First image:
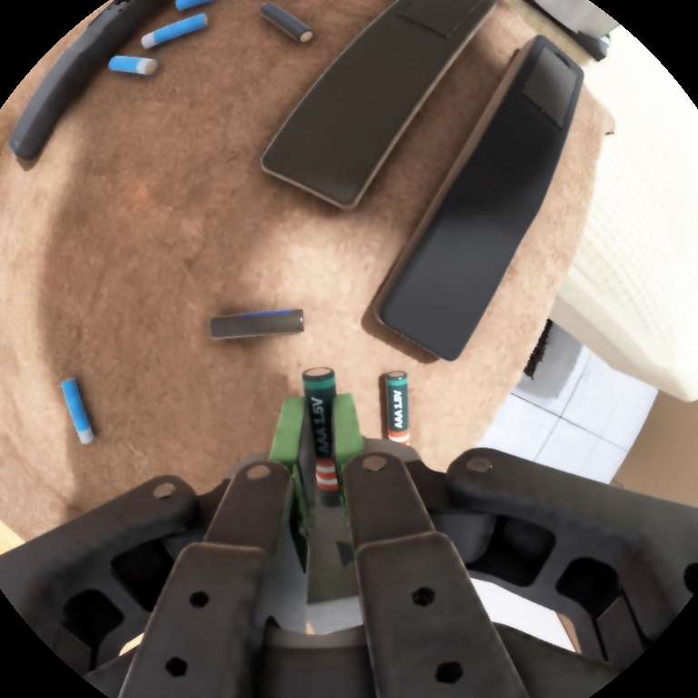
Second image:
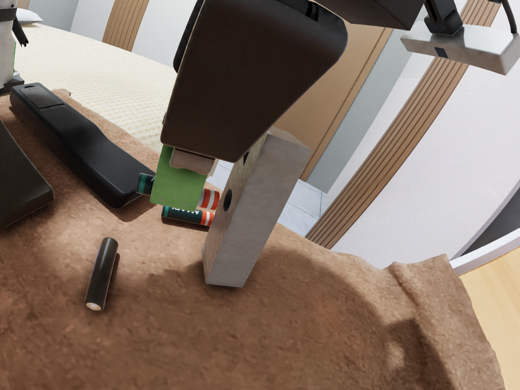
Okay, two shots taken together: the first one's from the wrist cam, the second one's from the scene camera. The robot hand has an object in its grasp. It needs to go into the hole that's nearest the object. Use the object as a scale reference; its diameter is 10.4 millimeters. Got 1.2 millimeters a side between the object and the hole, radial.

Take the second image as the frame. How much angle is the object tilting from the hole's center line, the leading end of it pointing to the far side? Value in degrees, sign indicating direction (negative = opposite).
-0.3

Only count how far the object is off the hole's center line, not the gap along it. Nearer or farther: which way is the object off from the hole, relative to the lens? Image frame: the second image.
Farther

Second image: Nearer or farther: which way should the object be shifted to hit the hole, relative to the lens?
Nearer
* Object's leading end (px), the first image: (332, 484)
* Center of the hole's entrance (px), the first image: (334, 496)
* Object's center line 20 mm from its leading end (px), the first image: (326, 439)
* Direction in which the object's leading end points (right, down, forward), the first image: [0.08, 0.97, 0.23]
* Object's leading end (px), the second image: (218, 201)
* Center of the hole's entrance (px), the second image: (227, 200)
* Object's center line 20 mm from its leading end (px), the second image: (182, 193)
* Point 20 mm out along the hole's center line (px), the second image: (192, 191)
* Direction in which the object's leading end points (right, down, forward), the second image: [0.89, 0.22, 0.40]
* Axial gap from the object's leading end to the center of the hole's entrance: 4.4 mm
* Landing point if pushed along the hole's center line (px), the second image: (226, 203)
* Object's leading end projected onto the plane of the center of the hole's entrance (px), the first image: (333, 492)

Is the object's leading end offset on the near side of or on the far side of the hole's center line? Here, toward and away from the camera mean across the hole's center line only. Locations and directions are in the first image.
Far side

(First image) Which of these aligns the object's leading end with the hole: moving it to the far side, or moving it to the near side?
Near side

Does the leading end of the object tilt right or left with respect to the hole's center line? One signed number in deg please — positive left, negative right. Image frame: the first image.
0.0

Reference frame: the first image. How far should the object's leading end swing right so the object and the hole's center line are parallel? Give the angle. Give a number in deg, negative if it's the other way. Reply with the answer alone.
0.0
